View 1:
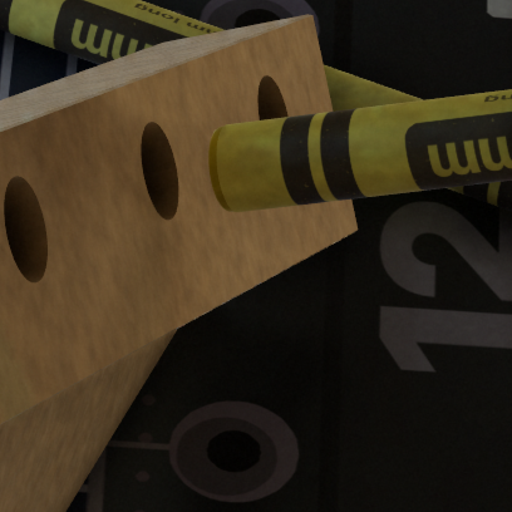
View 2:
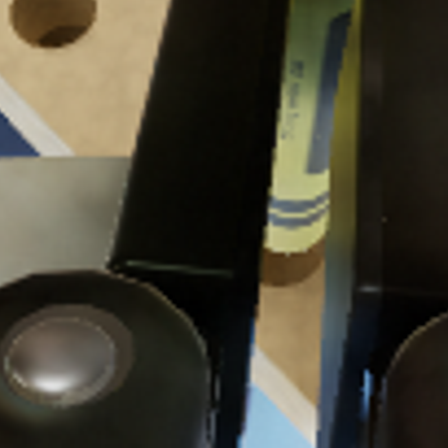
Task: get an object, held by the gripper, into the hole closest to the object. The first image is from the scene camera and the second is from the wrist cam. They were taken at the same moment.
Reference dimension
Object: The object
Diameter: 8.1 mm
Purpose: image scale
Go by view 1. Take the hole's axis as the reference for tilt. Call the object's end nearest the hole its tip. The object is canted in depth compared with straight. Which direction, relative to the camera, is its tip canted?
Away from the camera
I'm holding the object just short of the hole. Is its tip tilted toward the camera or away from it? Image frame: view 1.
Away from the camera.
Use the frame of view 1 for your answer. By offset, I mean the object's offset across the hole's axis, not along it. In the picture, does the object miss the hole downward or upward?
It misses downward in the picture.
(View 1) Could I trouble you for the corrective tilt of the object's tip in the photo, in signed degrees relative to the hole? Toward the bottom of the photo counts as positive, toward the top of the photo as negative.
+3.4°
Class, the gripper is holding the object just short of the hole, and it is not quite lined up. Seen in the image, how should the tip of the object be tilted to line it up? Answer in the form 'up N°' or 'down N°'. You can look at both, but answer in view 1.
down 3.4°
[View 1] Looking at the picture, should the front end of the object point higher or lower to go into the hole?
lower
